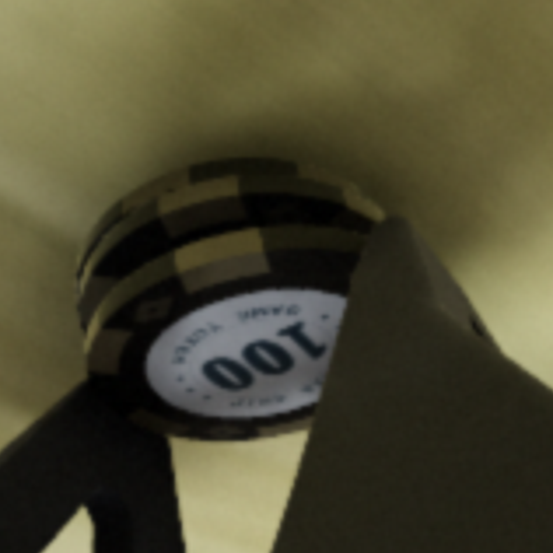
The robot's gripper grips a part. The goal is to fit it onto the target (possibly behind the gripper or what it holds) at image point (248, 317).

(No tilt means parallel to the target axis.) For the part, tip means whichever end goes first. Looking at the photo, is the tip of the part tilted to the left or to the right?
To the left.
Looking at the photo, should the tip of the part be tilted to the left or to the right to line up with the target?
To the right.
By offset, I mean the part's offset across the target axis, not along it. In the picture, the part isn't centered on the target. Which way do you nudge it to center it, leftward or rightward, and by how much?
Leftward, 1 mm
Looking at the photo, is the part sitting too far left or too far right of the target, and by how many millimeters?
Too far right, 1 mm
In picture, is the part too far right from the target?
Yes
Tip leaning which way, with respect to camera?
Toward the camera.
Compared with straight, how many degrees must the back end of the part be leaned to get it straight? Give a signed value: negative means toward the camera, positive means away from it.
-5°
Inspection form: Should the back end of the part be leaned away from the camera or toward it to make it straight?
The back end should be leaned 5° toward the camera.
